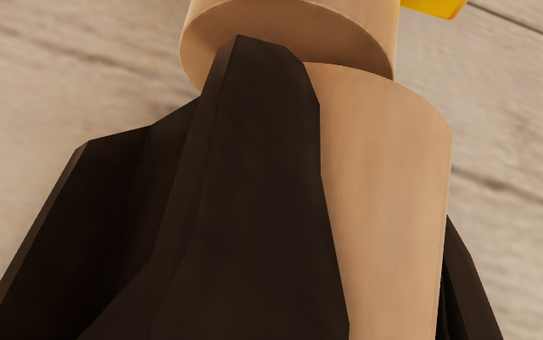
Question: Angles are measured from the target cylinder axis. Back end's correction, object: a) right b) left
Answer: a
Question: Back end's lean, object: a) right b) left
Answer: b
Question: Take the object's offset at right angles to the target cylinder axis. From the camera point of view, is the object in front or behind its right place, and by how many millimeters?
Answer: In front, 2.2 mm
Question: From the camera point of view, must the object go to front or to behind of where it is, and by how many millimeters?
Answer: To behind, 2.2 mm
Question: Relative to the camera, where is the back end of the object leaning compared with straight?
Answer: Away from the camera
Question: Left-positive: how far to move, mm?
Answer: 7.0 mm
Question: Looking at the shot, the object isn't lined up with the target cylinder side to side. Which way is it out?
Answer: Right
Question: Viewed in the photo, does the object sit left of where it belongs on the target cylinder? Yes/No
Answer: No
